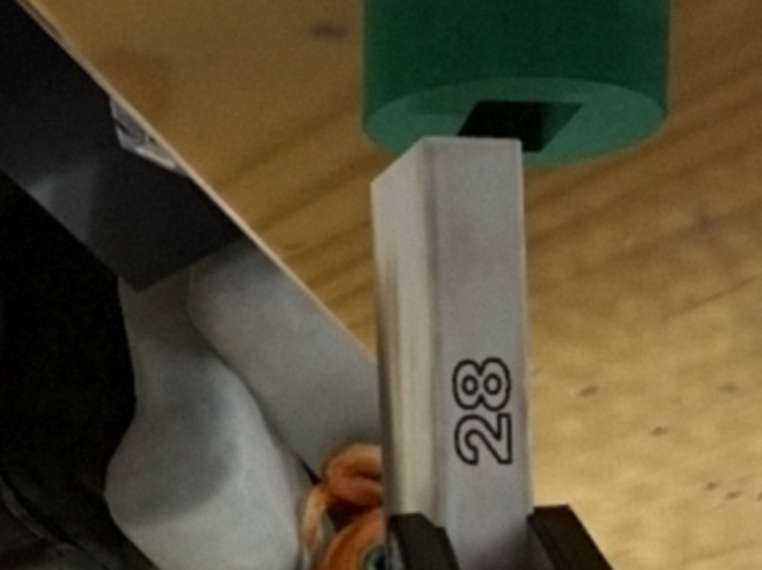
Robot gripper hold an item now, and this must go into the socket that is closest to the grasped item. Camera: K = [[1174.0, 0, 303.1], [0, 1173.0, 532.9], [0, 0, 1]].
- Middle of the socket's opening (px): [511, 128]
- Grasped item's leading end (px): [441, 160]
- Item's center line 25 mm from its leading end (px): [447, 332]
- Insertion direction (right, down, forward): [0.01, -1.00, -0.04]
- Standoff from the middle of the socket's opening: 8 mm
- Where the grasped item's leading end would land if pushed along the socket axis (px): [442, 102]
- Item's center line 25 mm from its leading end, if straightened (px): [438, 332]
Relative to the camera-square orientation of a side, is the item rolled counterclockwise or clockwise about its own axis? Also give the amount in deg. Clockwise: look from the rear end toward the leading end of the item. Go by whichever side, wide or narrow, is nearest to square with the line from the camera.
20.9 degrees clockwise
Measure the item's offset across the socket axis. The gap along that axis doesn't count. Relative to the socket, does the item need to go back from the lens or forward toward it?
Back from the lens, 14 mm.
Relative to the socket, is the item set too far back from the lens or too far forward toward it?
Too far forward toward the lens, 14 mm.
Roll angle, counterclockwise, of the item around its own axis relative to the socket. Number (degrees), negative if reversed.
-10.5
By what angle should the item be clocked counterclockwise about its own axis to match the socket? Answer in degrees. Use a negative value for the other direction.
10.5
